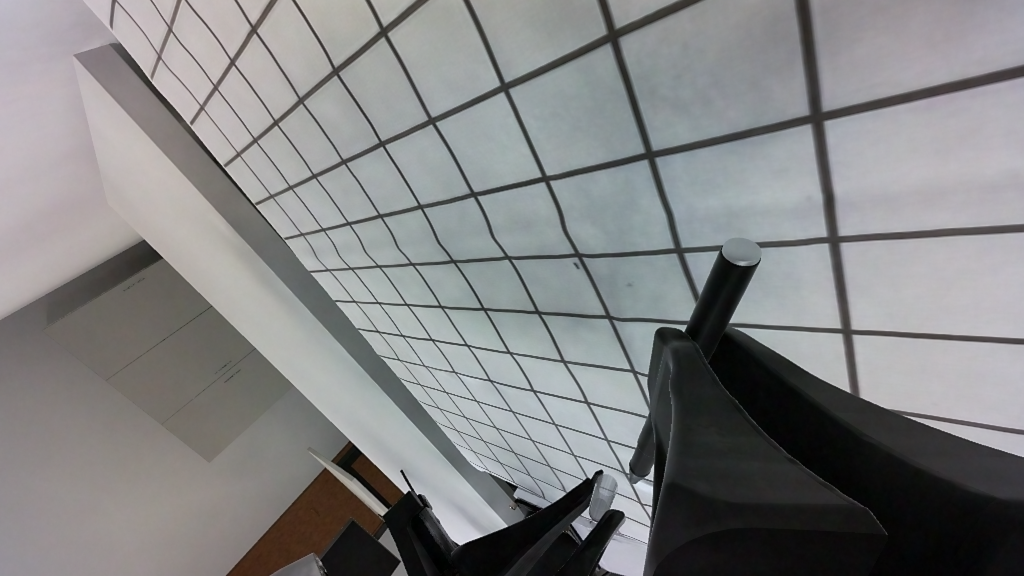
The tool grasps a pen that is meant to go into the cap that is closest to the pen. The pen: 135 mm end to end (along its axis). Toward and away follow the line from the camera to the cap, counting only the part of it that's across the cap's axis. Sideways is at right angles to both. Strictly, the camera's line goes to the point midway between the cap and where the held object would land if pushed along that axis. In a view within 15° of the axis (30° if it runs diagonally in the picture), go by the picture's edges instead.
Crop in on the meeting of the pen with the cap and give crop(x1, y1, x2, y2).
crop(570, 420, 700, 550)
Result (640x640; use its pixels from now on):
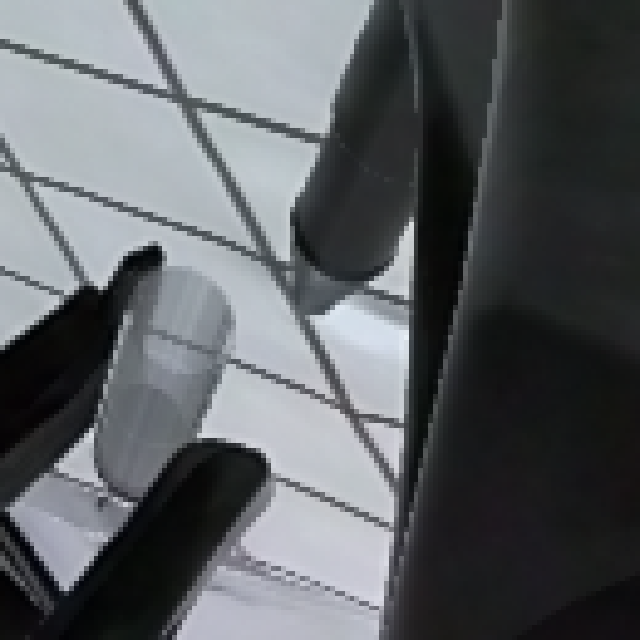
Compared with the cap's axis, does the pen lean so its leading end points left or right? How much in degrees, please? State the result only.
0°
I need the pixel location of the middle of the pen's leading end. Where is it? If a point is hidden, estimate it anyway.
(312, 296)
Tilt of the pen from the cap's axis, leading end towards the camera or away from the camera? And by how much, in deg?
1° towards
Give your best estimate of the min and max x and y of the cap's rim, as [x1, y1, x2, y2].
[131, 270, 232, 373]
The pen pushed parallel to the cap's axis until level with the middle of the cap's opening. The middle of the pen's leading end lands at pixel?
(300, 322)
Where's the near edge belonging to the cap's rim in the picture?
(162, 367)
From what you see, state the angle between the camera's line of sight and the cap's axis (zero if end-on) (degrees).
20
